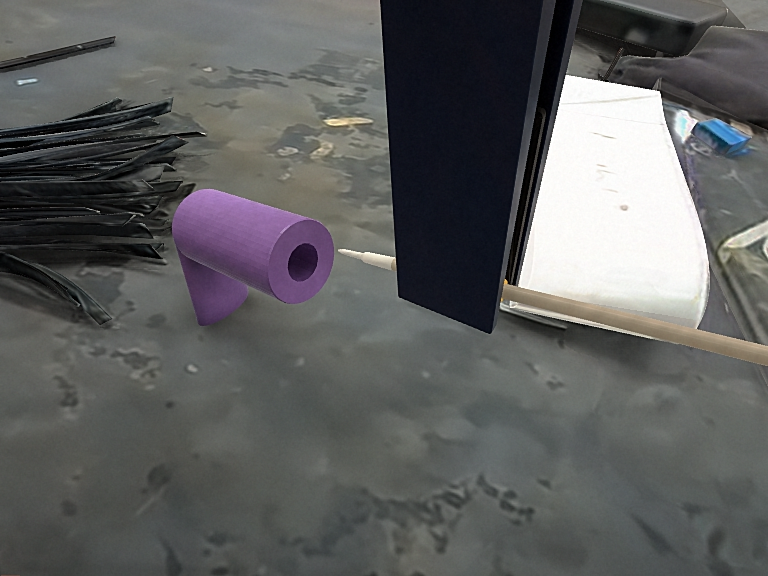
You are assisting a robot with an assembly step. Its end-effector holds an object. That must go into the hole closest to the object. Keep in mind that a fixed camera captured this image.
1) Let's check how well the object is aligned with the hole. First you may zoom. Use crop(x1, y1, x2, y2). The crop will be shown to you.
crop(260, 190, 420, 350)
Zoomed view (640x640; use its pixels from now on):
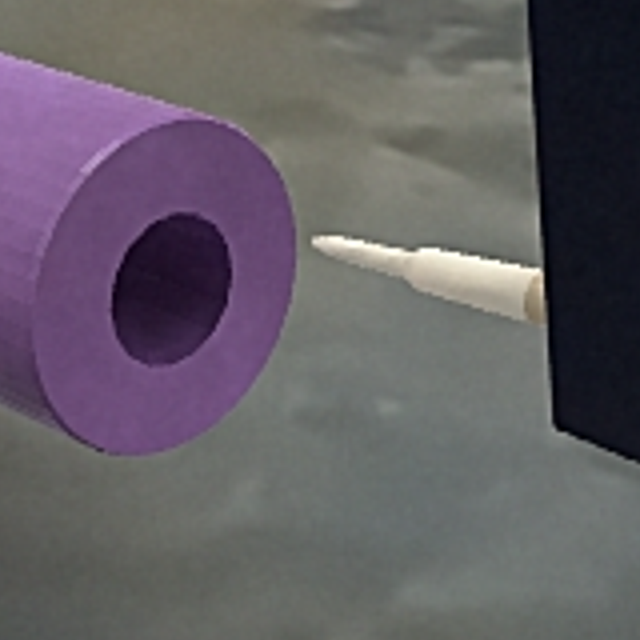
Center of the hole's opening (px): [173, 290]
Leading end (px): [314, 242]
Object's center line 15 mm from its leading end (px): [479, 282]
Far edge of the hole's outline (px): [226, 307]
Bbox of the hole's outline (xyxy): [111, 213, 231, 366]
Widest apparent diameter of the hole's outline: 161 px
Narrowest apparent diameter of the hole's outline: 114 px
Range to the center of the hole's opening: 14.8 cm
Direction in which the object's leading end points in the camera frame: [-0.84, -0.23, 0.50]
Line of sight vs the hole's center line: 45°
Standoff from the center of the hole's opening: 6 mm
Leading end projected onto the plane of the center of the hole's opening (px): [258, 223]
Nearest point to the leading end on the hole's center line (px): [228, 311]
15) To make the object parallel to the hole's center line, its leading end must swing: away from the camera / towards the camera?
Away
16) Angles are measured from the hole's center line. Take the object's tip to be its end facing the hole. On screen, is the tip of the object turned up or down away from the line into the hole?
down
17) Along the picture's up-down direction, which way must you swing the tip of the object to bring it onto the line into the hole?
Upward
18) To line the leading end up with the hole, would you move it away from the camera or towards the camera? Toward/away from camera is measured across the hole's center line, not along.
Towards
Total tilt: 7°
